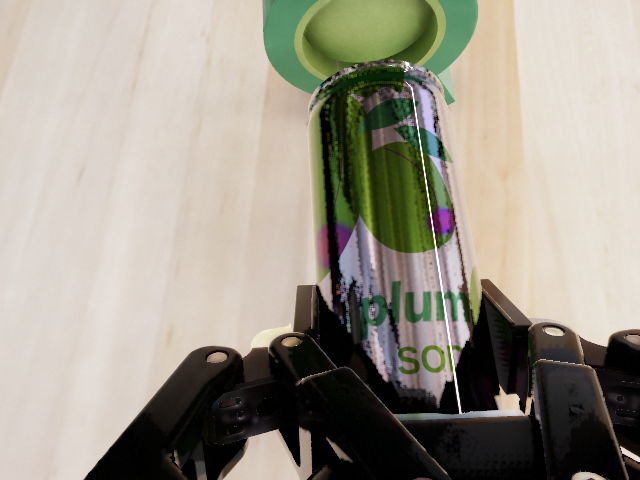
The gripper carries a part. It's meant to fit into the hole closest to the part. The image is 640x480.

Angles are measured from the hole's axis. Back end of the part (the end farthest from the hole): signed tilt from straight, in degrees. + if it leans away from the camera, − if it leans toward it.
-3°
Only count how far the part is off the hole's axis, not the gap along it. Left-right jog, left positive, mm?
-1 mm
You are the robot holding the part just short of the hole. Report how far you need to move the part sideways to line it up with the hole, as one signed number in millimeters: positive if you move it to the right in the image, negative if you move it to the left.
+1 mm
